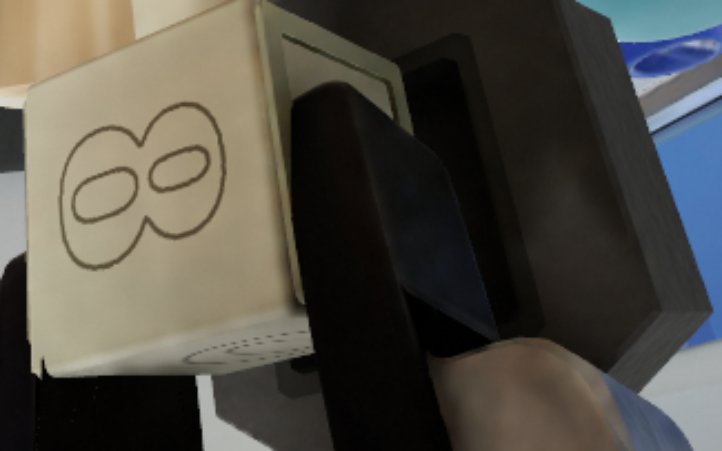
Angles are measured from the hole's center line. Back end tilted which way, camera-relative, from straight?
Toward the camera.
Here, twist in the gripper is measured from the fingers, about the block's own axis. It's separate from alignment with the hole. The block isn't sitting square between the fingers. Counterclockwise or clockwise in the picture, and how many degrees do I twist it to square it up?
Counterclockwise, 10°
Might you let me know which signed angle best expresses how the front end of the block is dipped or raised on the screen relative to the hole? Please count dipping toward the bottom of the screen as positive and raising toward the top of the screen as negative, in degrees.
+3°
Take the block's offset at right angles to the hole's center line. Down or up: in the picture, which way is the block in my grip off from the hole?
down
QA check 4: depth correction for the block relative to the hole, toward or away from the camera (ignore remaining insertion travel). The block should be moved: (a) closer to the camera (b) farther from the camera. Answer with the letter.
b
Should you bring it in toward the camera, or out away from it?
Out away from it
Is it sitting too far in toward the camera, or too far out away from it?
Too far in toward the camera
